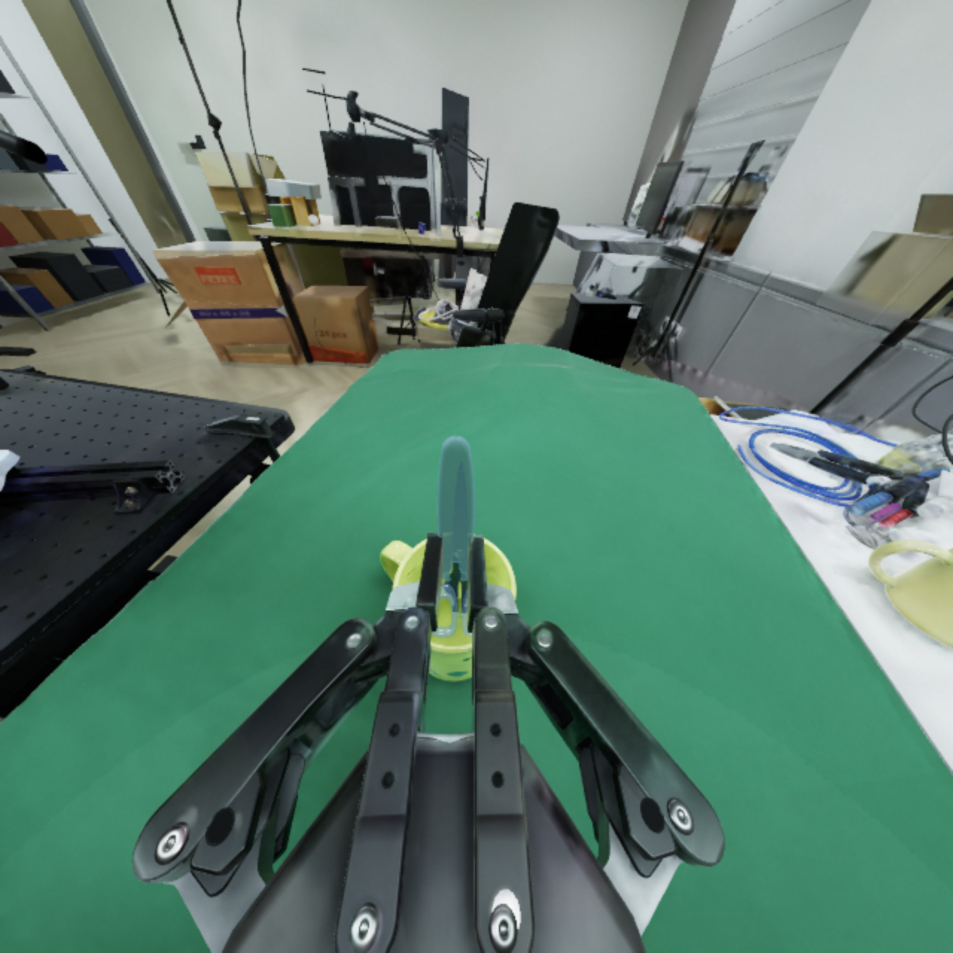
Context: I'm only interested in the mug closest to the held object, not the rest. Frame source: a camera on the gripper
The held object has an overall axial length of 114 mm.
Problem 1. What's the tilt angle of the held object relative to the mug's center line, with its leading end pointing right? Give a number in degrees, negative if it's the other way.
-0.4

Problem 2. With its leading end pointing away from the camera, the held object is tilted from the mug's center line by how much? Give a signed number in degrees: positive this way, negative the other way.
4.1

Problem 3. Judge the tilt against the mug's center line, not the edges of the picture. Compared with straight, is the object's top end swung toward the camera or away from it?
The top end is swung toward the camera.

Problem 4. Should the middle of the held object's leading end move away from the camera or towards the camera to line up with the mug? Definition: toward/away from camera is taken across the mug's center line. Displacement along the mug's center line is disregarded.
away

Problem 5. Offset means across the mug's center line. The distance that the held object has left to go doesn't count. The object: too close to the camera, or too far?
Too close

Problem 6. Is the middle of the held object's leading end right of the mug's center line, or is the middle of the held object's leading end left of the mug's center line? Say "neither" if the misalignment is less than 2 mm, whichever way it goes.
neither
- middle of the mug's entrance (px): (455, 582)
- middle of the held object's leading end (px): (455, 576)
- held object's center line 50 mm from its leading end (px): (455, 536)
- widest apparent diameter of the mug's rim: 116 px
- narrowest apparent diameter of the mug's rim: 111 px
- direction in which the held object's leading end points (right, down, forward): [-0.06, 0.65, 0.76]
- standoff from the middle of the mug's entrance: 26.1 mm
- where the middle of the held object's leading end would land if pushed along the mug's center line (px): (455, 594)
